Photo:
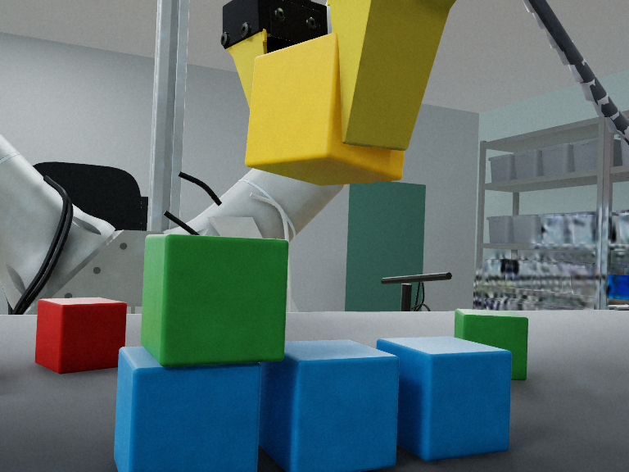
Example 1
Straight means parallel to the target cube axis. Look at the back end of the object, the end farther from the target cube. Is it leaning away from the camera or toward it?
Away
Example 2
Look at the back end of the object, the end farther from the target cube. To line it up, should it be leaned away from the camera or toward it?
Toward it
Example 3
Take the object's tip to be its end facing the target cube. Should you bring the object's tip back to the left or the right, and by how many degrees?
The right, 3°
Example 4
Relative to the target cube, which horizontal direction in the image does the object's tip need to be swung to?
Right
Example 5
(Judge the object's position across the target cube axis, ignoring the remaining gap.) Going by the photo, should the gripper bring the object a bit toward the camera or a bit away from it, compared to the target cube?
A bit away from the camera, 12.9 mm.
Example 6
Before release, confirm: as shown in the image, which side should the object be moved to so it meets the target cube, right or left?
Right
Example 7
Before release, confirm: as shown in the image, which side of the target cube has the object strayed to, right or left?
Left
